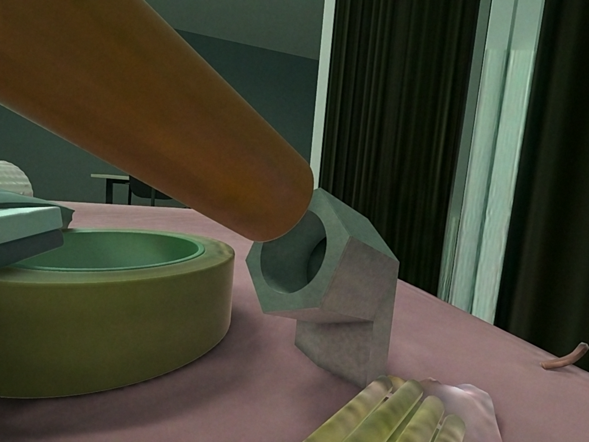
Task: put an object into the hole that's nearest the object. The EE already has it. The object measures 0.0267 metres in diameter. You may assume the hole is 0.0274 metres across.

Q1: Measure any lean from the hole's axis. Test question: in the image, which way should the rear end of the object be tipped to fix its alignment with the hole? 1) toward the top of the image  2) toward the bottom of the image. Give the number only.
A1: 2

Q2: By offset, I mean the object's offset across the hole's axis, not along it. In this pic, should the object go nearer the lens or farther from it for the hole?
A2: Farther

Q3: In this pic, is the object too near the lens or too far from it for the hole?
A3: Too near

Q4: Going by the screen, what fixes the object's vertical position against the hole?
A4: Bring it lower

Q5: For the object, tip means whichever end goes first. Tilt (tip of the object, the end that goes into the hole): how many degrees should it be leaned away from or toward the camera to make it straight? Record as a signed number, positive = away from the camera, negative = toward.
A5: -2.8°
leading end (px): [275, 199]
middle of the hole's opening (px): [290, 249]
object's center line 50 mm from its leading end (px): [95, 64]
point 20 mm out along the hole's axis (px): [243, 230]
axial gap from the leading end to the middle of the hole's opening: 16.0 mm
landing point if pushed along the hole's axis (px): [310, 217]
